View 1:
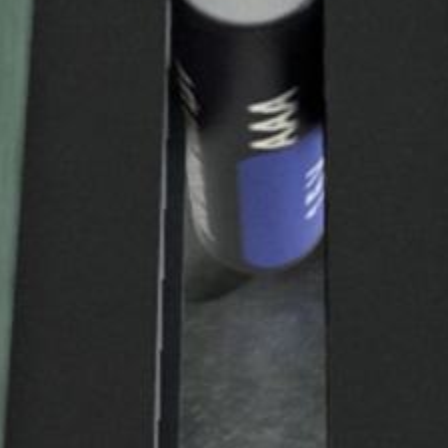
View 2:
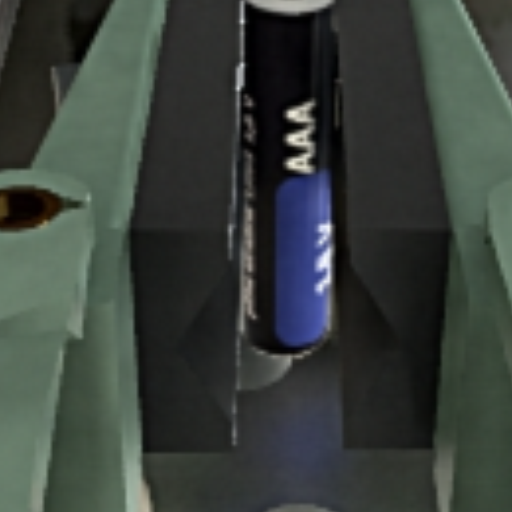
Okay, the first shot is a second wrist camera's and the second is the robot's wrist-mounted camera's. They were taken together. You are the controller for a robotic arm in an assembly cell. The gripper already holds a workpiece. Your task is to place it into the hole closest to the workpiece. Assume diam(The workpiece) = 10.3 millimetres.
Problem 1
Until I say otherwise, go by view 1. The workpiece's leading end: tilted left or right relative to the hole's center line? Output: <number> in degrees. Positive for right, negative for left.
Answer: 1

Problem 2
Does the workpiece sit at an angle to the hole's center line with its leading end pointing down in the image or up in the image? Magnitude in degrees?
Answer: 8 degrees down

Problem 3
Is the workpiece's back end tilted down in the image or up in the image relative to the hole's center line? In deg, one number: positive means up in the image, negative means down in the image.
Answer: 8

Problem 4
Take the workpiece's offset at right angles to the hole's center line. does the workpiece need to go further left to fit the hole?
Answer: yes

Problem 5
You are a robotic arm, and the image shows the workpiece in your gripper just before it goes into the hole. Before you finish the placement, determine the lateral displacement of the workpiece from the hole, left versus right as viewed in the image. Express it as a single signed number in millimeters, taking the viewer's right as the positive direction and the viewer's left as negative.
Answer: +5 mm

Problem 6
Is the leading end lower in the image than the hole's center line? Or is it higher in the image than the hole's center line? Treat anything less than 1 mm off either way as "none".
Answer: none

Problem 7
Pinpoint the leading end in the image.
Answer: (260, 214)

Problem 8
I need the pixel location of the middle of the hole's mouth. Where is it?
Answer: (193, 224)

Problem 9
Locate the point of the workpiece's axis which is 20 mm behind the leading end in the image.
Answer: (255, 109)

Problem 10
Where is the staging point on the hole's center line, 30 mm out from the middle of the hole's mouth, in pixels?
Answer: (178, 121)

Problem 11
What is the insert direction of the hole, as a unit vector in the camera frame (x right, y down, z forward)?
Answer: [-0.08, 0.37, 0.93]

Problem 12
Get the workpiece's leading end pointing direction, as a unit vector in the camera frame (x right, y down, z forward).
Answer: [-0.06, 0.49, 0.87]

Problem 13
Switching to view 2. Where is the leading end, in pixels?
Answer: (285, 336)

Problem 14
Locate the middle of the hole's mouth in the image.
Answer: (240, 353)

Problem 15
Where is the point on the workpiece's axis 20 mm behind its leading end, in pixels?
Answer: (286, 189)

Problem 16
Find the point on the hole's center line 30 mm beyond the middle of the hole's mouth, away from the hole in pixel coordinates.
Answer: (242, 151)

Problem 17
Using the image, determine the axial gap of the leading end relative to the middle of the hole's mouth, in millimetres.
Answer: 3

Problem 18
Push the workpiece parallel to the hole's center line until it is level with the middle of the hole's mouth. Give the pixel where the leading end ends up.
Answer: (284, 354)

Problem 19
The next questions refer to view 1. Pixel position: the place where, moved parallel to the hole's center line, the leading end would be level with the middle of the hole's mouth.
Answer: (260, 223)

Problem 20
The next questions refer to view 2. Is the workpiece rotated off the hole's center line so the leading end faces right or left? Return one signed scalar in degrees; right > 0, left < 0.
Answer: 1
